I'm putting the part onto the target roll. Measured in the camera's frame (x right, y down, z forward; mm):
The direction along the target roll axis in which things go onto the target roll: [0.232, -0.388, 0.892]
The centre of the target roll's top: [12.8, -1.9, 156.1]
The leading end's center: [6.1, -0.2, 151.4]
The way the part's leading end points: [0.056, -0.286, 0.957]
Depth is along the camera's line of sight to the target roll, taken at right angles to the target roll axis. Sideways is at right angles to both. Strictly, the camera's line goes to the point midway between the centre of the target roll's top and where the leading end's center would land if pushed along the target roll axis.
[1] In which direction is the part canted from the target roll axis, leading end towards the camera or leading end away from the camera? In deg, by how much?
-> away, 10 deg

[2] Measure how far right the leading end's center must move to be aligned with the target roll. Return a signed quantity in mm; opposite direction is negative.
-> 5.1

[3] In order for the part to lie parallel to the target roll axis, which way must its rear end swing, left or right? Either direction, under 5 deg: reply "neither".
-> left
